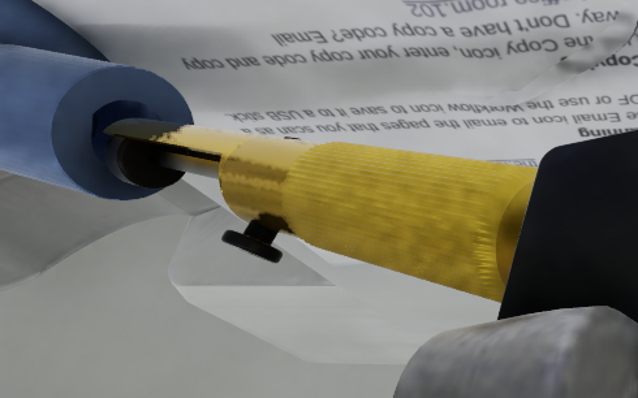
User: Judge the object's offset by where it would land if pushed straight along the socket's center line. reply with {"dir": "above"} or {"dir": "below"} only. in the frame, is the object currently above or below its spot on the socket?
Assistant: {"dir": "below"}
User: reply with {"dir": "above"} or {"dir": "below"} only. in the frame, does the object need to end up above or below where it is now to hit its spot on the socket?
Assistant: {"dir": "above"}
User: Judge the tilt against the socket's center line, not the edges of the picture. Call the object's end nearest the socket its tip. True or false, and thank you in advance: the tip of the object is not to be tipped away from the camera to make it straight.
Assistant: True
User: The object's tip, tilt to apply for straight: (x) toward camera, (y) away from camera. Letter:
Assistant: x
